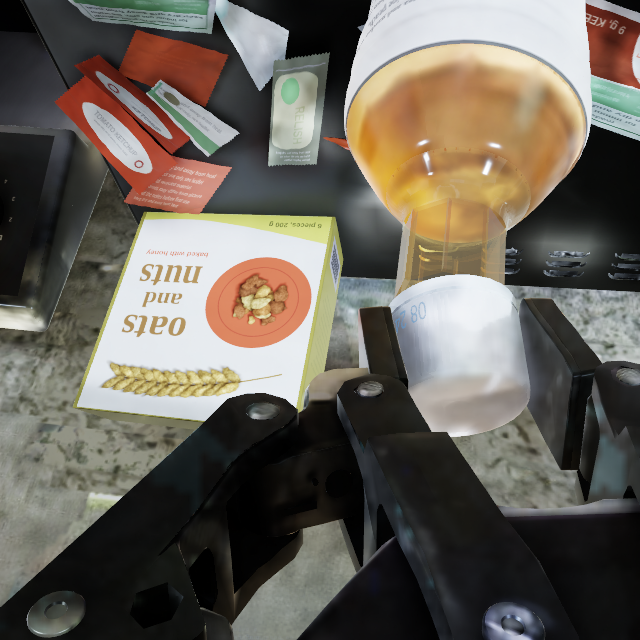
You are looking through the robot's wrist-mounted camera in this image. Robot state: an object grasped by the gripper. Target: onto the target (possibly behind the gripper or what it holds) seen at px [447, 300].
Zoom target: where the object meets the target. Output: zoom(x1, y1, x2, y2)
zoom(350, 240, 560, 450)
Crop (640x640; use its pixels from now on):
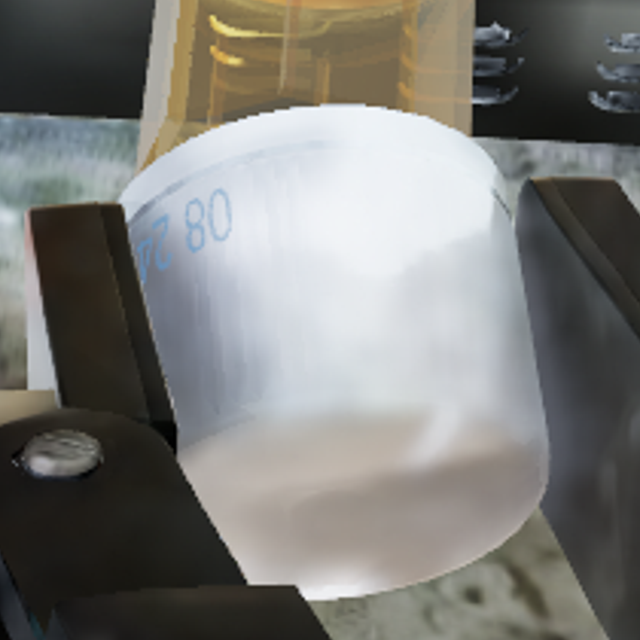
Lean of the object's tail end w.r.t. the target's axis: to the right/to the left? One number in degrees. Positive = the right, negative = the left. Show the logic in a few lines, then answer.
Leading end at (303, 231)
20 mm back along its center line: (334, 457)
If it were straight, that would be at (290, 465)
The difference has a component of 43.2 px to the right
At about 14.16 px/mm, that's 43.2 / 14.16 = 3.1 mm
Its tail end leans asin(3.1 / 20) = 9° that way, so its leading end points to the left
Final answer: 9
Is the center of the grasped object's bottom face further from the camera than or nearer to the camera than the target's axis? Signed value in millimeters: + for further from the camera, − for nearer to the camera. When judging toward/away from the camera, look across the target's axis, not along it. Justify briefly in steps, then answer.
Leading end at (303, 231), target at (298, 184)
Gap along the axis ≈ 4.3 mm
Pushed straight on, it lands at (306, 184)
Its miss has a component of 0.3 px nearer to the camera
Scale that way ≈ 7.11 px/mm
Offset = 0.3 / 7.11 = 0.0 mm
Final answer: 0.0
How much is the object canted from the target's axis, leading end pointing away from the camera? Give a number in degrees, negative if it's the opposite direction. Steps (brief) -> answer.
If it were straight, the object would be seen about 58° from end-on
It's seen about 54° from end-on
Its tail end leans 58 - 54 = 4° nearer to the camera, so its leading end points further from the camera
Final answer: 4
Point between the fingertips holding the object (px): (302, 314)
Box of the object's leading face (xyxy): [103, 106, 506, 340]
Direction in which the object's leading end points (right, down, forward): [-0.01, -0.81, 0.59]
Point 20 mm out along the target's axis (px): (284, 412)
